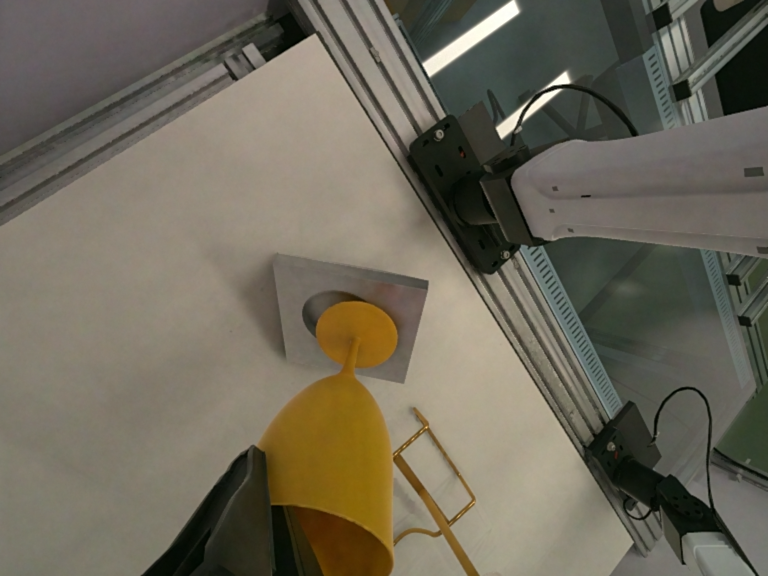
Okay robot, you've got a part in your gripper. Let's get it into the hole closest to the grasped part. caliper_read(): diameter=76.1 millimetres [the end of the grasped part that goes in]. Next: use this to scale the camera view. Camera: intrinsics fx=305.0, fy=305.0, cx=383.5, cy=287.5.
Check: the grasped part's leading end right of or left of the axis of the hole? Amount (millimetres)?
right, 17 mm
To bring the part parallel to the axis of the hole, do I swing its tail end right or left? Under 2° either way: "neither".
neither
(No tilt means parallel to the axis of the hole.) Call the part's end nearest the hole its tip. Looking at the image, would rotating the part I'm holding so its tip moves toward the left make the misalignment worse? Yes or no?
Yes
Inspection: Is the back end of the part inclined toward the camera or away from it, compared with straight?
The back end is inclined 11.3° toward the camera.
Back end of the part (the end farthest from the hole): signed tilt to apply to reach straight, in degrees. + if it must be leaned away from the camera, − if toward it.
11.3°
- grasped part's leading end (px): [356, 336]
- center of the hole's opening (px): [341, 322]
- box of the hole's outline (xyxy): [302, 290, 382, 350]
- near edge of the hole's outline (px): [351, 293]
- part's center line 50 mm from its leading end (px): [347, 374]
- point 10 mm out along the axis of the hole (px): [339, 330]
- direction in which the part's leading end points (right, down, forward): [0.07, -0.46, 0.88]
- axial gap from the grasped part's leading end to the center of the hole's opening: 10 mm
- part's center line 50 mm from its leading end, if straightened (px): [342, 381]
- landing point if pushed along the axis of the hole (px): [359, 328]
